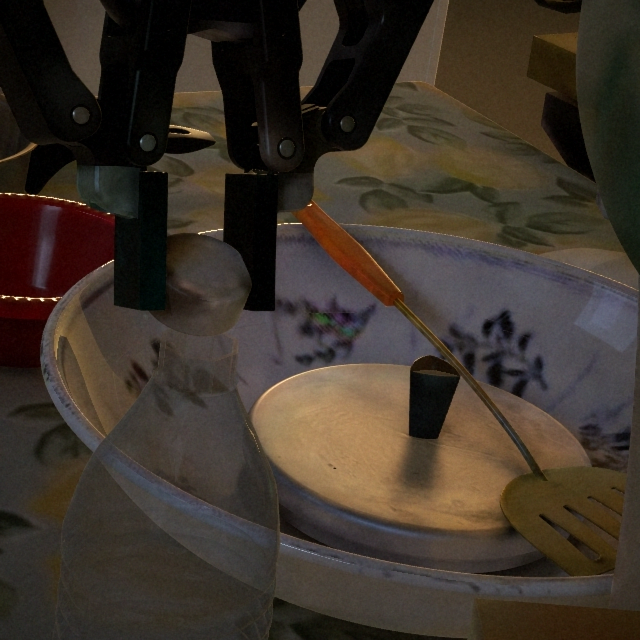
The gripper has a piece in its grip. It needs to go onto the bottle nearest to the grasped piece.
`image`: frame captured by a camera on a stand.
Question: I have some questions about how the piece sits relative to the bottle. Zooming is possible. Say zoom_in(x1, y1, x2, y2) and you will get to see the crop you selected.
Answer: zoom_in(90, 210, 270, 390)
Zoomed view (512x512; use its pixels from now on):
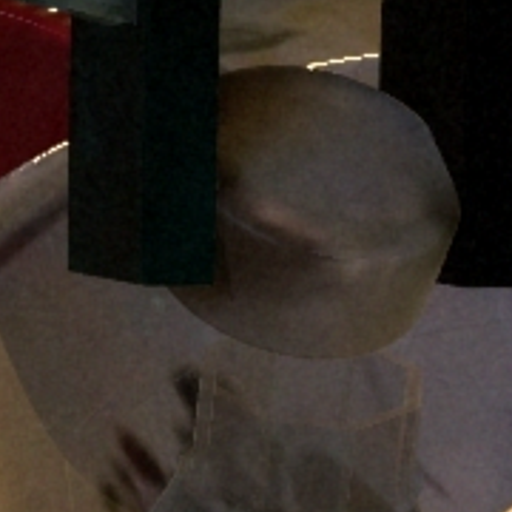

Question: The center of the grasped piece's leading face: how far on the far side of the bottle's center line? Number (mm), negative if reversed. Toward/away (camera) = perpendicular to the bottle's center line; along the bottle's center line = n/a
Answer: -5

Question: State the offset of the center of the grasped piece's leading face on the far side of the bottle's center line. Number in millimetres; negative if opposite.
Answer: -5

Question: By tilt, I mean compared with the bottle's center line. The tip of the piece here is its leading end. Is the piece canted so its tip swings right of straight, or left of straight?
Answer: Left

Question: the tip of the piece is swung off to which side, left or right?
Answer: left

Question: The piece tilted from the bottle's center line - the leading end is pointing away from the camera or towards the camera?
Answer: away

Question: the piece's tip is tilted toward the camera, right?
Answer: no

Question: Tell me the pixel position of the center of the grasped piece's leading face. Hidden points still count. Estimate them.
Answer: [283, 263]

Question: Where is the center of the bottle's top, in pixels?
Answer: [311, 376]

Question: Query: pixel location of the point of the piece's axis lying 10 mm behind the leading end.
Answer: [310, 186]

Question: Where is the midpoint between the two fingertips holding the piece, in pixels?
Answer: [295, 282]

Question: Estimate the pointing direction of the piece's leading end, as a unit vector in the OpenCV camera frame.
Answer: [-0.30, 0.72, 0.63]

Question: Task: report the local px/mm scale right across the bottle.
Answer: 10.3

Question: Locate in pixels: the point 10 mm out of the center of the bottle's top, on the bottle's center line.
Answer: [322, 284]

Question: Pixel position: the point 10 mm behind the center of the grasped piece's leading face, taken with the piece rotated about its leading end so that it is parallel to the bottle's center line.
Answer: [294, 168]

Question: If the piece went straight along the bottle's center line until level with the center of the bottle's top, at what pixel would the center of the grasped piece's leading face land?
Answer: [268, 392]
